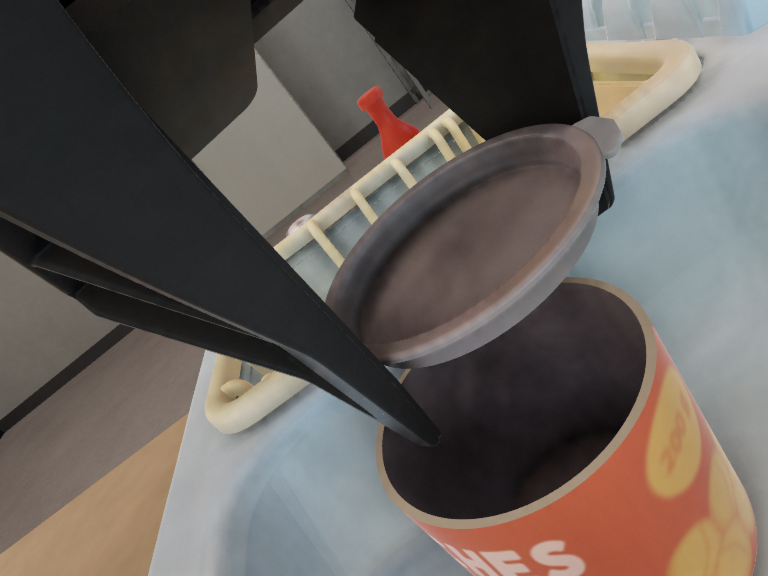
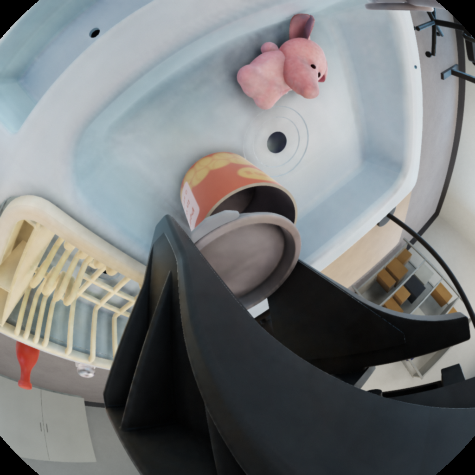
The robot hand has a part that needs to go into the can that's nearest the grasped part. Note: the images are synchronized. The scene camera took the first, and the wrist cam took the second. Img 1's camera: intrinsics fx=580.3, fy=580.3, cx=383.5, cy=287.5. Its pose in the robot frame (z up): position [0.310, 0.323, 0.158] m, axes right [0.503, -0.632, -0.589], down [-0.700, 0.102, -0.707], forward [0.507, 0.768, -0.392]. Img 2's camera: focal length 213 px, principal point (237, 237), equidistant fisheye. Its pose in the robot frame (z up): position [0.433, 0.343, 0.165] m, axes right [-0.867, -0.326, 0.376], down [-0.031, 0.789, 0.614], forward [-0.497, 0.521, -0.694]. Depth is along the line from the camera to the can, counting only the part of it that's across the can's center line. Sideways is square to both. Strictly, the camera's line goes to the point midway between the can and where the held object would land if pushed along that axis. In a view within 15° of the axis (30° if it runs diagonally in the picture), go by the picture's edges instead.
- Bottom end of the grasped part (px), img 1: (466, 259)
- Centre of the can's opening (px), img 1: (499, 385)
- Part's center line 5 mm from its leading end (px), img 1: (453, 242)
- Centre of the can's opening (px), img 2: (251, 233)
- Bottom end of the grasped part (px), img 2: (233, 265)
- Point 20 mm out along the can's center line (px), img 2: (267, 257)
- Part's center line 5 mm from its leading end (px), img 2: (237, 273)
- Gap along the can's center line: 19.8 mm
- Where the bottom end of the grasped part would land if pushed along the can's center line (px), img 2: (219, 239)
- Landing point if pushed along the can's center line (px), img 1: (513, 323)
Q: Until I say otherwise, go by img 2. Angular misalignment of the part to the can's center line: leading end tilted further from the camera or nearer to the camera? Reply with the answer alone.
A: Nearer
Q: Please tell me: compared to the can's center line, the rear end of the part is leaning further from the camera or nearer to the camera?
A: Further
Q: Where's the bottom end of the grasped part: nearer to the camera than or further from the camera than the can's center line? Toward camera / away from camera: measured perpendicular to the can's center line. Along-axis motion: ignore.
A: Nearer
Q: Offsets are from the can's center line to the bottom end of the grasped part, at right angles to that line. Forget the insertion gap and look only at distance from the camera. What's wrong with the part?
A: Too close to the camera.
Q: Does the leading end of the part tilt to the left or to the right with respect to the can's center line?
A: Left
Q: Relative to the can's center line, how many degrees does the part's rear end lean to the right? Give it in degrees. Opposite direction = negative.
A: 3
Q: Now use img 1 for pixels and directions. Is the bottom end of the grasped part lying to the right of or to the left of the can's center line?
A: Right
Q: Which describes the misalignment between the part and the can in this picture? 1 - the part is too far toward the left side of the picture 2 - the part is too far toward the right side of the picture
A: 2
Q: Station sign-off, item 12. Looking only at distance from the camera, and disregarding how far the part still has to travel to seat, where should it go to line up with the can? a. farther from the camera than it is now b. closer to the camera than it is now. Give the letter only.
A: b
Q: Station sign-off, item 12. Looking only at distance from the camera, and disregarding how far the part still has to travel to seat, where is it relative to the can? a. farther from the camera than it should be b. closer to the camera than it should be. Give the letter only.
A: a
